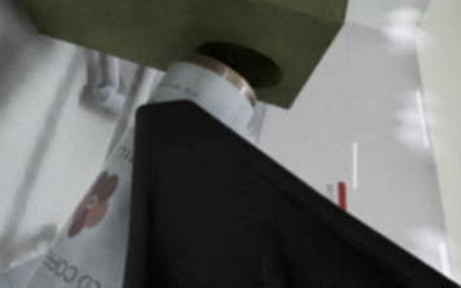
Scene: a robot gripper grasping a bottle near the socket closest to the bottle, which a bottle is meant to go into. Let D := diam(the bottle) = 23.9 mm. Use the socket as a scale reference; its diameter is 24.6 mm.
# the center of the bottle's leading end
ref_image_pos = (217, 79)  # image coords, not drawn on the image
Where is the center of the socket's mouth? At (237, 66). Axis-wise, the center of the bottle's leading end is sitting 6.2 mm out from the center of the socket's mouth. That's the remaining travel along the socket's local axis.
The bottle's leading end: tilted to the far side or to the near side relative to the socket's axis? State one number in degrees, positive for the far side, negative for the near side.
1
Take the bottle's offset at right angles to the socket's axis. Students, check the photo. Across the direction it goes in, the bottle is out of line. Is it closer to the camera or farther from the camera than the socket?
Closer
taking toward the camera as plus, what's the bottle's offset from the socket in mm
+2.2 mm
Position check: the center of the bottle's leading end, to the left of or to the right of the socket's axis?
Left
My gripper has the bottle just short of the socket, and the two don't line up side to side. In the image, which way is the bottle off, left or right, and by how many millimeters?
Left, 4.0 mm
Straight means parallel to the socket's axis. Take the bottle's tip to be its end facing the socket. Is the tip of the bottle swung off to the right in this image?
Yes.
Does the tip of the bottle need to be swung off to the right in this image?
No.
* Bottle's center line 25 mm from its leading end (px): (165, 166)
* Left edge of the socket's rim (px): (193, 52)
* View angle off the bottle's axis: 67 deg
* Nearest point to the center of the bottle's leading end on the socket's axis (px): (231, 87)
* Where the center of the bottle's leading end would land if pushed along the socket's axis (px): (224, 58)
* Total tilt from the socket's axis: 12 deg
